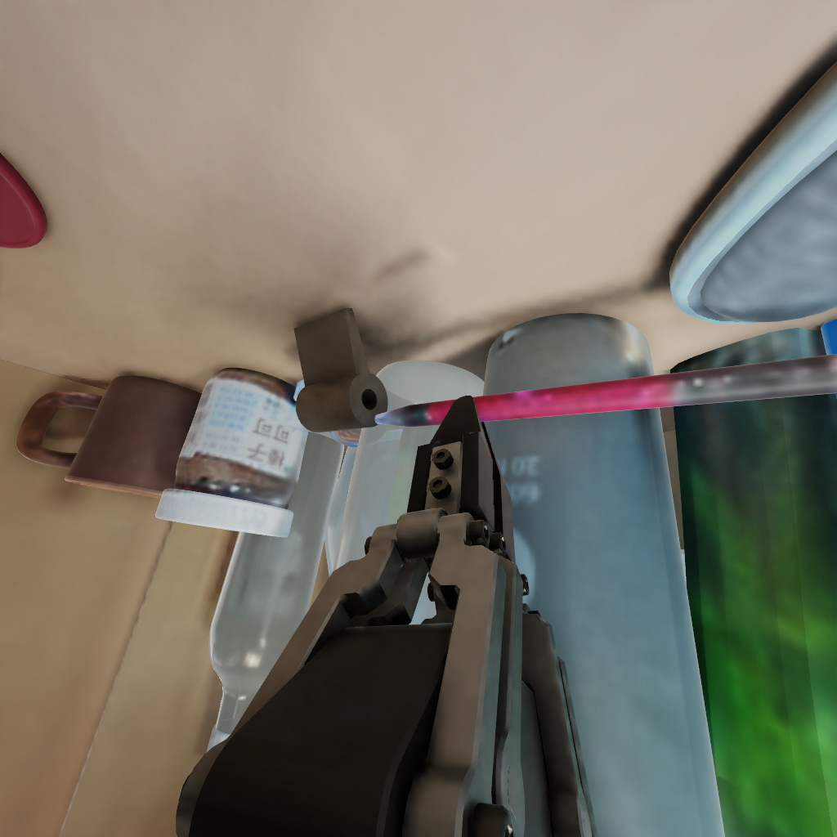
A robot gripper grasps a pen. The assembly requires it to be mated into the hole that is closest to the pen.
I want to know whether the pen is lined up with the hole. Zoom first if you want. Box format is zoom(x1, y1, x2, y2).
zoom(340, 350, 440, 450)
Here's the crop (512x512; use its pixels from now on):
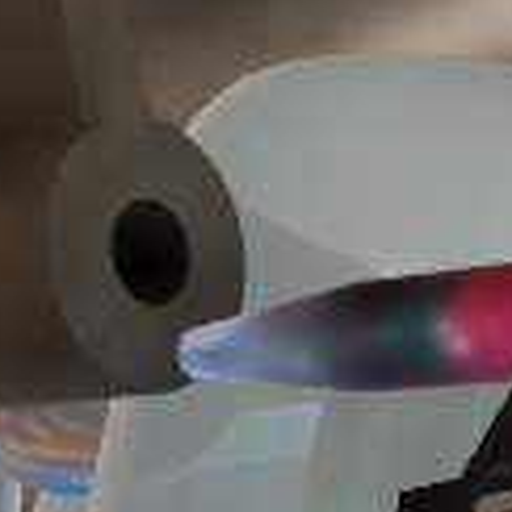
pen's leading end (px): (193, 353)
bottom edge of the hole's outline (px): (159, 306)
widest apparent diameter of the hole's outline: 109 px
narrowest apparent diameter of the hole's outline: 77 px
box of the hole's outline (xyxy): [111, 198, 189, 306]
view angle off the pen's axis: 52.0°
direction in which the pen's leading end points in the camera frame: [-0.85, 0.08, 0.53]
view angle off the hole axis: 45.8°
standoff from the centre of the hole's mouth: 6.3 mm
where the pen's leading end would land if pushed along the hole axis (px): (143, 359)

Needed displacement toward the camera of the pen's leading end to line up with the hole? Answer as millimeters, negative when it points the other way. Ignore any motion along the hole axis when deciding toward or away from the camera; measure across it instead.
-3.1

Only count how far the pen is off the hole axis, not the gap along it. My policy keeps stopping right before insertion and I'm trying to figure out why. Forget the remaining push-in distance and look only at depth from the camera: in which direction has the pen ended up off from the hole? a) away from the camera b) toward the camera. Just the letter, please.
b

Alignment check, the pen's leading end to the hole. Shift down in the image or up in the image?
up

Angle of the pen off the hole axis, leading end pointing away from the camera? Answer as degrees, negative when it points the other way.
-5.5

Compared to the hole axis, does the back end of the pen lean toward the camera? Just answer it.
no

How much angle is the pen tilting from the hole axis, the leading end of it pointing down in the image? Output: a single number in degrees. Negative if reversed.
-1.2

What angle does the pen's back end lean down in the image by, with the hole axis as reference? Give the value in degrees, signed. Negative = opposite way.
1.2
